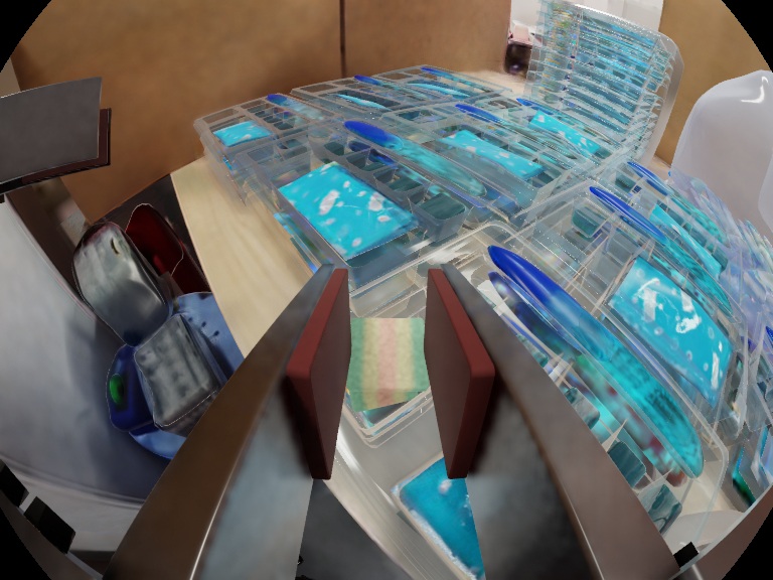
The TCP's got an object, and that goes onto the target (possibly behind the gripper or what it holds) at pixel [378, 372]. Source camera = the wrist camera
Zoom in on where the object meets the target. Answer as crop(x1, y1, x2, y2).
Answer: crop(290, 290, 440, 440)
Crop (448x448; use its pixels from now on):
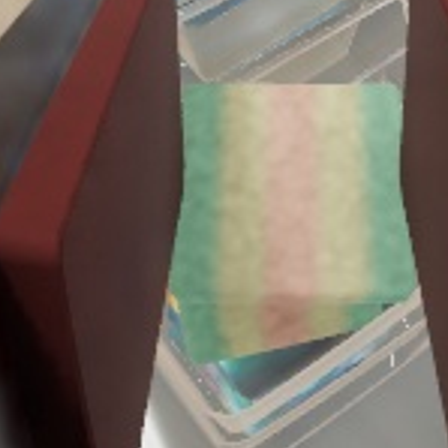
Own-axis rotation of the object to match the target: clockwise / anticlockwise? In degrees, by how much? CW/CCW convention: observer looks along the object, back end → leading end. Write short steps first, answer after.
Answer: Across its leading end, its midline runs from (178, 195) to (405, 195)
Matched to the target, that would run from (179, 219) to (400, 171)
So it's rolled about 14° clockwise
Final answer: Anticlockwise, 14°
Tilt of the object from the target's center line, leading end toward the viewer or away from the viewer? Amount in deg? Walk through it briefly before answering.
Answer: If it were straight, the object would be seen about 27° from end-on
It's seen about 27° from end-on
Its back end leans 27 - 27 = 0°
Final answer: 0°
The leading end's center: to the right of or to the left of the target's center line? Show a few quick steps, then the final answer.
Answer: Leading end at (291, 196), target at (264, 247)
Gap along the axis ≈ 16.0 mm
Pushed straight on, it lands at (290, 263)
Its miss has a component of 26.4 px to the right
Scale that way ≈ 9.42 px/mm
Offset = 26.4 / 9.42 = 2.8 mm
Final answer: Right
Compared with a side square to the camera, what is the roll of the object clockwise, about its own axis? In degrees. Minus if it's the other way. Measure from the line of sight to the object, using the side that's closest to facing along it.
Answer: -2
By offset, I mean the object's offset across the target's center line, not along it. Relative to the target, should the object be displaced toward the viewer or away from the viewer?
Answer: Away from the viewer
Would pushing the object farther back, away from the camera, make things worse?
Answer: No
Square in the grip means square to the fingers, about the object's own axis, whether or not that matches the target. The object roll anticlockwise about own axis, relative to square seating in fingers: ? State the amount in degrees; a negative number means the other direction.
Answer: 0
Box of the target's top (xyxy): [150, 142, 387, 362]
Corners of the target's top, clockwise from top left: (150, 180), (331, 142), (387, 315), (188, 362)
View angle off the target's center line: 24°
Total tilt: 0°
